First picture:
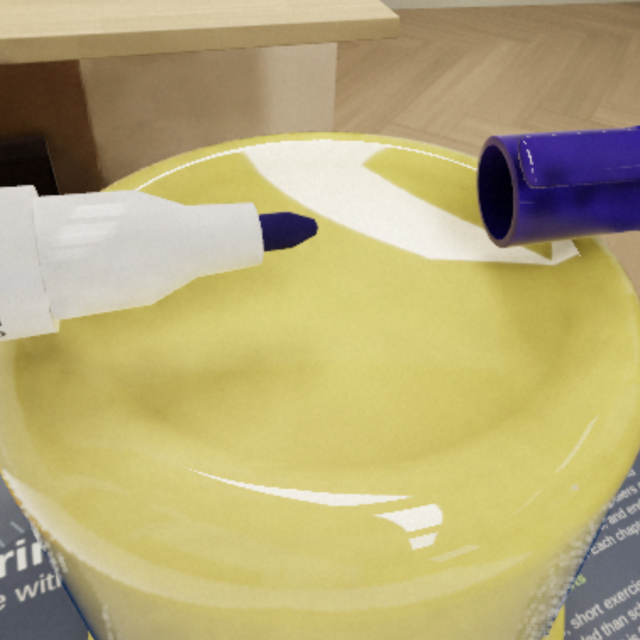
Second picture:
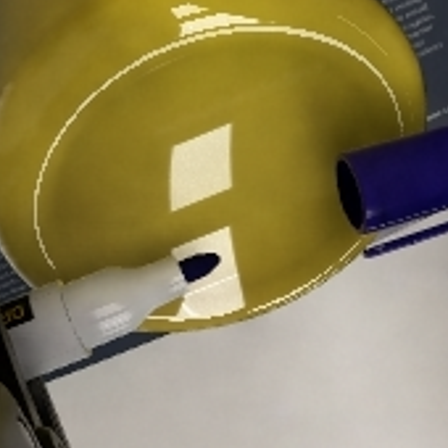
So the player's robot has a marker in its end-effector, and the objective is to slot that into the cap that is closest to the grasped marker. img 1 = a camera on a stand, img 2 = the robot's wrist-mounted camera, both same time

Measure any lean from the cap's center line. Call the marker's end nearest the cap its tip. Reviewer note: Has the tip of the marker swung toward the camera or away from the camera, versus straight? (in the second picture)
The tip has swung 3° toward the camera.
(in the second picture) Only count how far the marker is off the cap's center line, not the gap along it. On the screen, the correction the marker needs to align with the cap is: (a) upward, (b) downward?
(a) upward
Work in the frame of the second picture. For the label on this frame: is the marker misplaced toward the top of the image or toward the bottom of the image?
Bottom
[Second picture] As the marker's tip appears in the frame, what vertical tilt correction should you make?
Tip tilted down
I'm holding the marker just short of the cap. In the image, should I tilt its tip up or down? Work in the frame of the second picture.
Down
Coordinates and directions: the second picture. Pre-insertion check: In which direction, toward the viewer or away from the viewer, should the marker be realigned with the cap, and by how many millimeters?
Toward the viewer, 3.2 mm
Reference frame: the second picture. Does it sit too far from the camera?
Yes.
